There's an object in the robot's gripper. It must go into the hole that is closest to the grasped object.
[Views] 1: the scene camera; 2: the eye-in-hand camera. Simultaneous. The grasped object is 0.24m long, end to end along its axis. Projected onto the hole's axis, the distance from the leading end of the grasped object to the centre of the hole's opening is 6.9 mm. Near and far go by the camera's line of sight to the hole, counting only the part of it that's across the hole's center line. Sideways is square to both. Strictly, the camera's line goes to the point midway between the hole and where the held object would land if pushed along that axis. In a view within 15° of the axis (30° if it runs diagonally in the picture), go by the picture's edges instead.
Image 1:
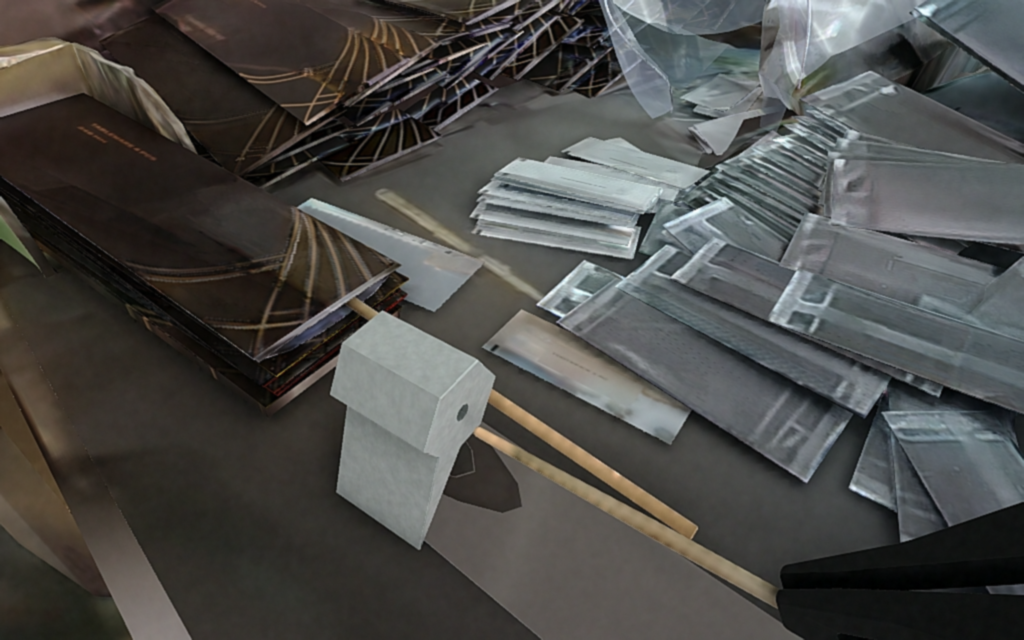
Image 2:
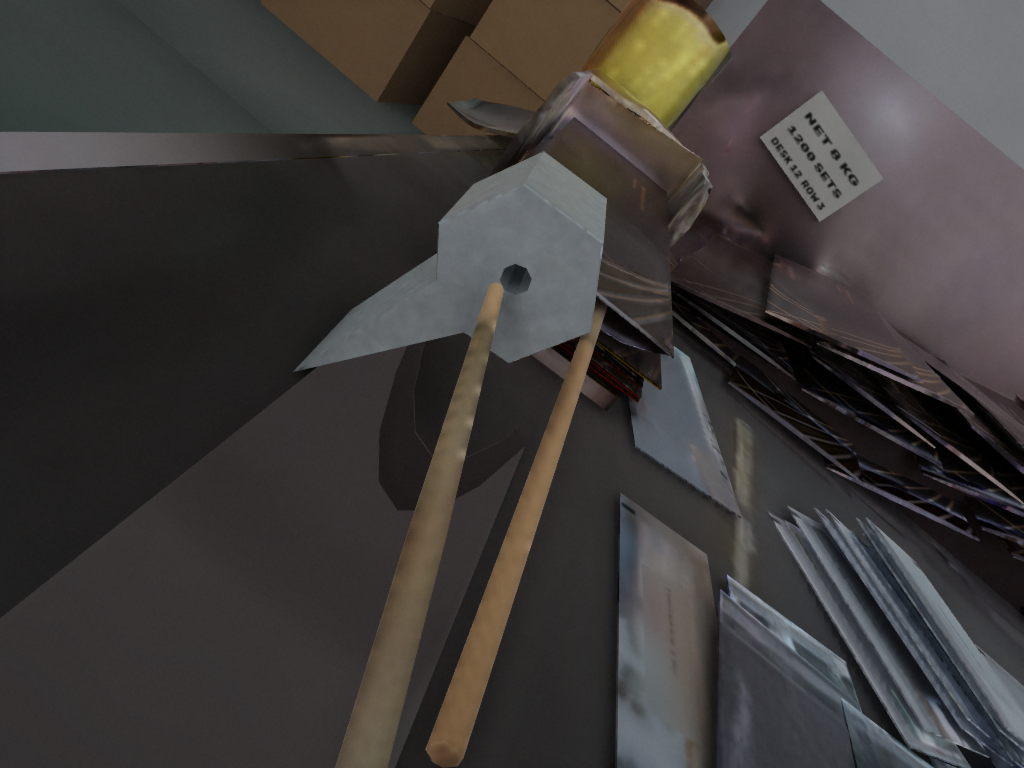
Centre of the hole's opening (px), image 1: (462,412)
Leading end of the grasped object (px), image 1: (475,430)
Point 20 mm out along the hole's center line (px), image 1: (514,441)
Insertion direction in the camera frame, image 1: [-0.83, -0.39, 0.40]
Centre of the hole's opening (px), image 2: (515,279)
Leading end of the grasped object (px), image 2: (496,287)
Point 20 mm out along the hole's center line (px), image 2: (501,314)
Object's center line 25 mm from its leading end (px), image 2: (474,366)
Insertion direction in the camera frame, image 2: [0.13, -0.44, 0.89]
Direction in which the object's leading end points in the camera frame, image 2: [0.13, -0.63, 0.77]
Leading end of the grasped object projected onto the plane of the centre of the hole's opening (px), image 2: (501,276)
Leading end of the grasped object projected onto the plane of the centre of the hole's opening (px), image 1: (457,420)
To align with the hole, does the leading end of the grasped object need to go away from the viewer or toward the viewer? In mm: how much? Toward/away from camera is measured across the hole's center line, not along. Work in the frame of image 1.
0.4 mm away
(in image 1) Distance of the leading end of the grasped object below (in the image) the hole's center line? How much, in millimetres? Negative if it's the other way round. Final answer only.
+2.8
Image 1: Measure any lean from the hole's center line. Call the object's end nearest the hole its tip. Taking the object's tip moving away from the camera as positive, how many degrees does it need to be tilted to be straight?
13°
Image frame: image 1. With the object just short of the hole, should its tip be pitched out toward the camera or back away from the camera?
Back away from the camera
